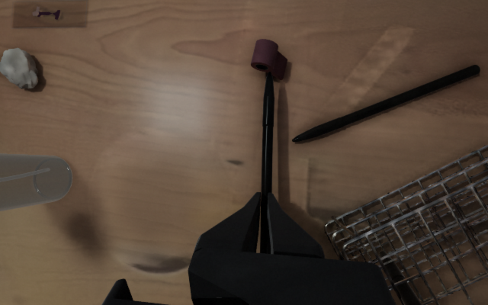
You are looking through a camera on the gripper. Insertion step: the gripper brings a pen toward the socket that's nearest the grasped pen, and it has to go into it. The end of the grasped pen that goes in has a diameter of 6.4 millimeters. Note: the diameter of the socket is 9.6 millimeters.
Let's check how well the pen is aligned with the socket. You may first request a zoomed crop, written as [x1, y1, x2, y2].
[220, 40, 320, 140]
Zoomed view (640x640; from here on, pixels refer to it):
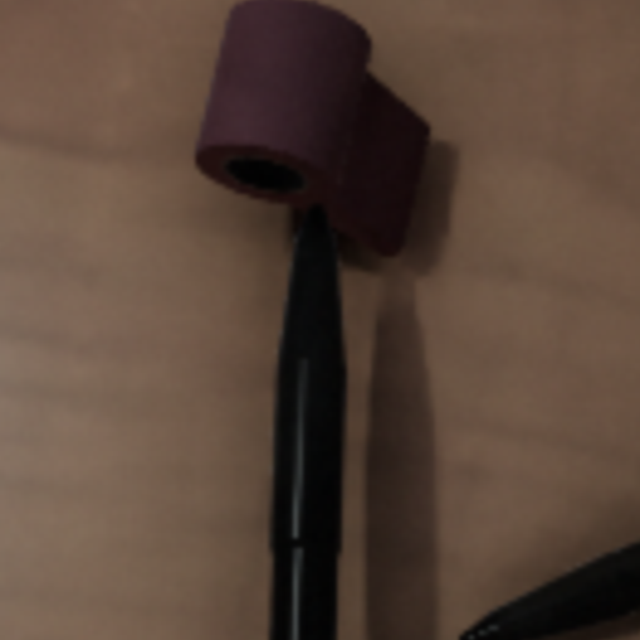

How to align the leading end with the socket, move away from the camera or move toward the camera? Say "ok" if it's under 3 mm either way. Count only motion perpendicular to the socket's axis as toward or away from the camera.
ok

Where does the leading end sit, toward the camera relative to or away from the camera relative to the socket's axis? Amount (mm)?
0.4 mm away

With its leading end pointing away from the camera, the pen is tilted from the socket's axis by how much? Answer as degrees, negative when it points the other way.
+5

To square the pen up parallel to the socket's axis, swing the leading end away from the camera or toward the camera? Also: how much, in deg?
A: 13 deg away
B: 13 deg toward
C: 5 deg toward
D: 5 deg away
C
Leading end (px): [316, 206]
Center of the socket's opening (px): [265, 175]
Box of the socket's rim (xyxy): [225, 157, 305, 192]
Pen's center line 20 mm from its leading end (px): [312, 371]
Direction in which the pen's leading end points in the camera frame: [0.03, -0.99, 0.11]
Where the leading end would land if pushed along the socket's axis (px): [320, 189]
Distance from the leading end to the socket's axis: 6.7 mm
